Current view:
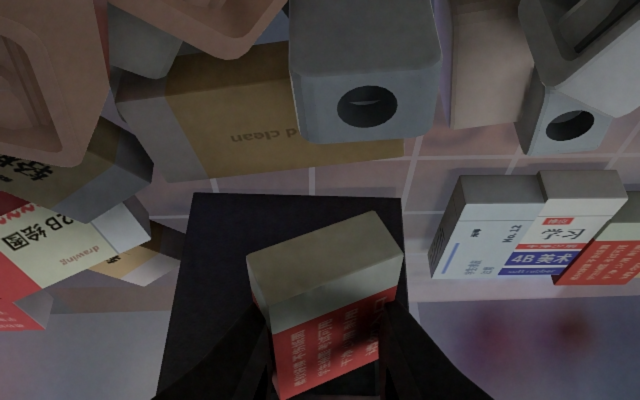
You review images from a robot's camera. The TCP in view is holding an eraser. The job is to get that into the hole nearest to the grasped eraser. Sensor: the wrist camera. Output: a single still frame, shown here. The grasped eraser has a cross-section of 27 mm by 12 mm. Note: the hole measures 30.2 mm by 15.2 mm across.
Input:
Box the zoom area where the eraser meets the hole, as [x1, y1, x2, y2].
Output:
[210, 180, 430, 400]
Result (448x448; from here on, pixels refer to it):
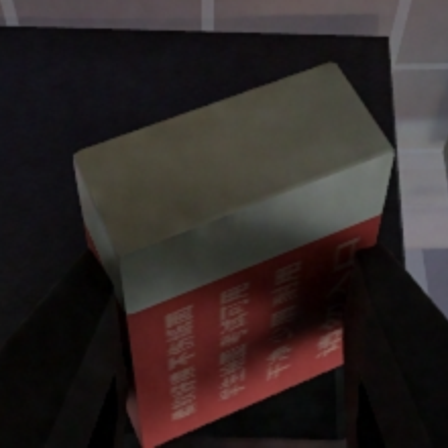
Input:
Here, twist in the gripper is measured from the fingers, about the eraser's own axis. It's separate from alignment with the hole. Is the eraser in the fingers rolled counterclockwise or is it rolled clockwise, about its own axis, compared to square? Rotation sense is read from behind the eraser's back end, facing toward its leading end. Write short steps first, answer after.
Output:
Across its leading end, its midline runs from (124, 406) to (329, 319)
Square in the fingers, that would run from (117, 359) to (342, 365)
So it's rolled about 26° counterclockwise
Answer: counterclockwise
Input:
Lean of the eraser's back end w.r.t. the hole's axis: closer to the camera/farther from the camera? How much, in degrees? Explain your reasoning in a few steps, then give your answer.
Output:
If it were straight, the eraser would be seen about 18° from end-on
It's seen about 25° from end-on
Its back end leans 25 - 18 = 7° farther from the camera, so its leading end points closer to the camera
Answer: farther, 7 degrees
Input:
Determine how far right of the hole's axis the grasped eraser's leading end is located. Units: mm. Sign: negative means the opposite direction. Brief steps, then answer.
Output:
Leading end at (230, 362), hole at (223, 373)
Gap along the axis ≈ 4.1 mm
Pushed straight in, it lands at (229, 372)
Its miss has a component of 6.3 px right
Scale that way ≈ 8.12 px/mm
Offset = 6.3 / 8.12 = 0.8 mm
Answer: 0.8
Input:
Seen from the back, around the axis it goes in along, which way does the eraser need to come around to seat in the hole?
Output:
Clockwise
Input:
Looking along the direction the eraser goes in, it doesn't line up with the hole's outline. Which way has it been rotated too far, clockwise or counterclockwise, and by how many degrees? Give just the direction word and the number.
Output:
counterclockwise 26
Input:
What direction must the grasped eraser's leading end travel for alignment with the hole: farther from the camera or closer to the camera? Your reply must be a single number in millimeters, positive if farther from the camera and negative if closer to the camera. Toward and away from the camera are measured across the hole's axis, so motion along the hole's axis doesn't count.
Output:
-0.2
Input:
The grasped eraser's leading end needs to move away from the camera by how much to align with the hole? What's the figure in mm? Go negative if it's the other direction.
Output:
-0.2
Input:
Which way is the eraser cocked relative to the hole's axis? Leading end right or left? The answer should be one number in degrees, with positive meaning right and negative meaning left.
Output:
1
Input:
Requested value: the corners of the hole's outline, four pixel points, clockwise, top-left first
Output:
(105, 310), (343, 317), (347, 440), (95, 433)
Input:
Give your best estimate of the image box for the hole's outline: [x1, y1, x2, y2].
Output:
[95, 310, 347, 440]
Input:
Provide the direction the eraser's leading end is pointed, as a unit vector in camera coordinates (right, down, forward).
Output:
[0.00, 0.65, 0.76]
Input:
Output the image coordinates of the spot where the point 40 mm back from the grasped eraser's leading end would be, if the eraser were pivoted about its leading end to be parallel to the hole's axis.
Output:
(238, 223)
